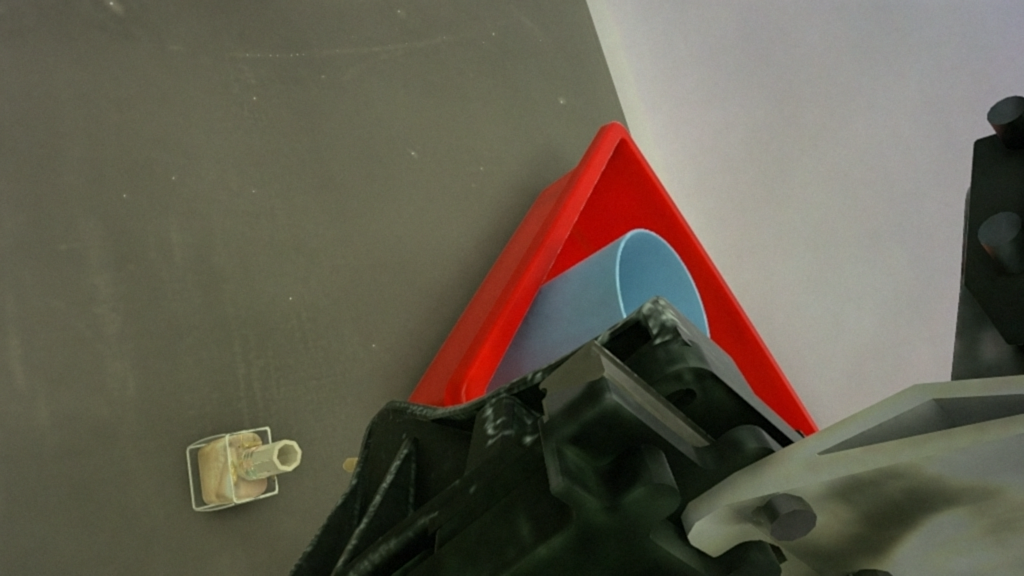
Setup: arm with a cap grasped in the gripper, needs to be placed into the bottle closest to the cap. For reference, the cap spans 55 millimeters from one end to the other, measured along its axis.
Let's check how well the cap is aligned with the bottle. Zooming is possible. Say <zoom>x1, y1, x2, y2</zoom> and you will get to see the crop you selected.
<zoom>240, 410, 390, 560</zoom>
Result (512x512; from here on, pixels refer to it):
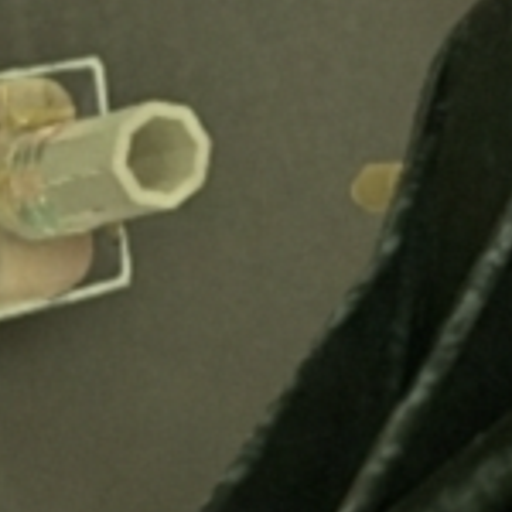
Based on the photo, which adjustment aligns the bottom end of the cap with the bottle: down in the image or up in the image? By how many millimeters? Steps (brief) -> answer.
Leading end at (360,191), bottle at (162,154)
Gap along the axis ≈ 23.7 mm
Pushed straight in, it lands at (235,217)
Its miss has a component of 77.5 px down in the image
Scale that way ≈ 9.6 px/mm
Offset = 77.5 / 9.6 = 8.1 mm
Final answer: Up, 8.1 mm
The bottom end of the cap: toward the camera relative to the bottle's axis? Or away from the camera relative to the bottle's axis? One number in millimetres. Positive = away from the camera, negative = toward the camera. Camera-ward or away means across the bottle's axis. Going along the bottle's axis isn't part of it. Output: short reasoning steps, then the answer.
Leading end at (360,191), bottle at (162,154)
Gap along the axis ≈ 23.7 mm
Pushed straight in, it lands at (235,217)
Its miss has a component of 63.9 px away from the camera
Scale that way ≈ 8.75 px/mm
Offset = 63.9 / 8.75 = 7.3 mm
Final answer: +7.3
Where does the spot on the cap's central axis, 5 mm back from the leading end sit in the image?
(383,186)
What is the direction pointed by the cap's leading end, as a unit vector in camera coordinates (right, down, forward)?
[-0.65, 0.30, 0.70]
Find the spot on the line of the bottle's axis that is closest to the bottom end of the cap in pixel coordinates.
(283,124)
